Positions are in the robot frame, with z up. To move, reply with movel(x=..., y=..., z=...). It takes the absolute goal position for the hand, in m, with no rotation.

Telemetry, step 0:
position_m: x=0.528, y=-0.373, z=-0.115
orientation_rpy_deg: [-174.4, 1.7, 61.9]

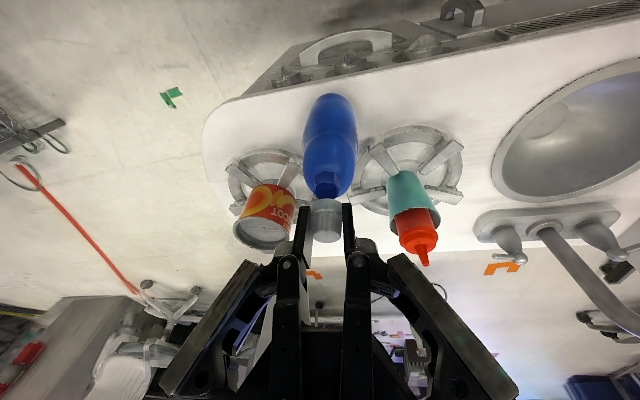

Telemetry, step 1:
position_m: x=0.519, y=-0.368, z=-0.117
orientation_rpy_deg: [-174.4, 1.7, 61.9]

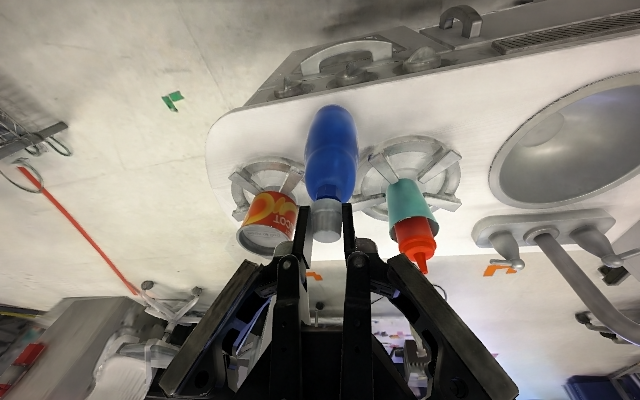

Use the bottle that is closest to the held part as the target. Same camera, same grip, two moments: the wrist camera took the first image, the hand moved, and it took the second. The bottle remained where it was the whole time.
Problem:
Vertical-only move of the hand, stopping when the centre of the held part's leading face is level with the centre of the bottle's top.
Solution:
movel(x=0.519, y=-0.368, z=-0.122)
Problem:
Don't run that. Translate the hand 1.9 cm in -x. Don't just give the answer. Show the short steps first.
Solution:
Now at x=0.519, y=-0.368, z=-0.117
Move by x=-0.019, y=0.000, z=0.000
x: 0.519 - 0.019 = 0.500
y: -0.368 + 0.000 = -0.368
z: -0.117 + 0.000 = -0.117
Final answer: movel(x=0.500, y=-0.368, z=-0.117)
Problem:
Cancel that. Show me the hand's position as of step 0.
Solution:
x=0.528, y=-0.373, z=-0.115
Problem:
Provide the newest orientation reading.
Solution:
[-174.4, 1.7, 61.9]
